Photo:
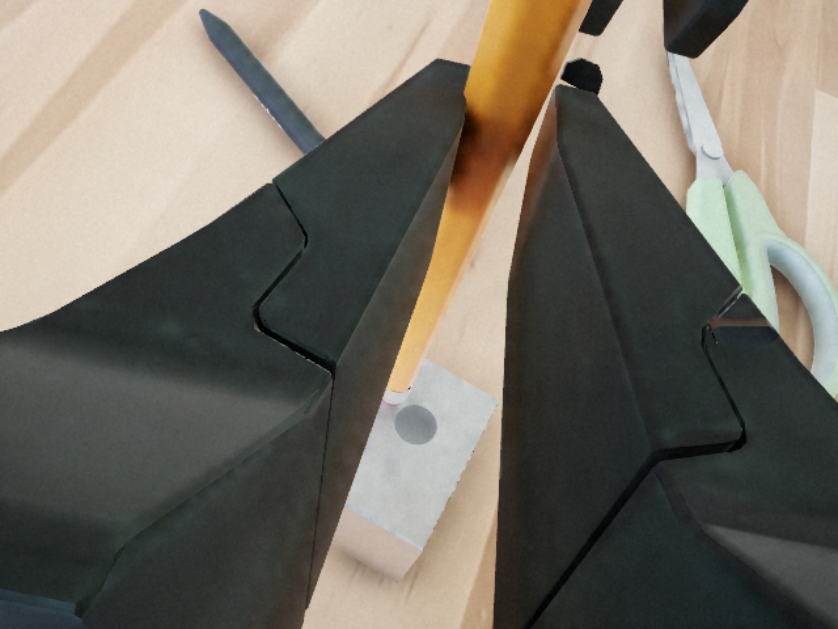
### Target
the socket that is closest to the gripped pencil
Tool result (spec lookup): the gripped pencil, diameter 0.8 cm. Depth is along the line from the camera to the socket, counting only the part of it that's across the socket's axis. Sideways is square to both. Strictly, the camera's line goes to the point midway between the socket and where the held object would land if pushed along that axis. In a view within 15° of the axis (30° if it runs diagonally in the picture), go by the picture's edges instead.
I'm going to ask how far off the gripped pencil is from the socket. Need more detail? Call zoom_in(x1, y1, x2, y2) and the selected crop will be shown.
zoom_in(330, 280, 530, 480)
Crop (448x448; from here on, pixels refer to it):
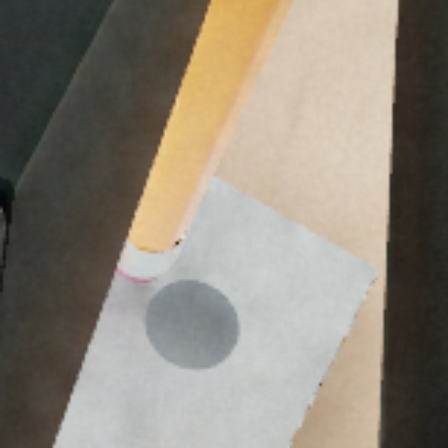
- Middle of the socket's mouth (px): (192, 324)
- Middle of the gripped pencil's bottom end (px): (139, 255)
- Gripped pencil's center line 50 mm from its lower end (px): (186, 128)
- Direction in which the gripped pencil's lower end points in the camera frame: [-0.11, 0.31, 0.94]
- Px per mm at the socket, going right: 8.8
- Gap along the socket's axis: 3.3 mm
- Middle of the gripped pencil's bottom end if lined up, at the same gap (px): (198, 312)
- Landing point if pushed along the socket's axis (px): (134, 268)
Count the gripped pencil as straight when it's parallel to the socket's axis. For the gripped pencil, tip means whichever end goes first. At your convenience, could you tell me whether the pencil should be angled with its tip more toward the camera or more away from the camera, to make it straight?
Toward
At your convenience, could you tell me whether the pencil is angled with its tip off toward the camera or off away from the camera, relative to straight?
Away
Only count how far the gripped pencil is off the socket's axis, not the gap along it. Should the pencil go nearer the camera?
Yes
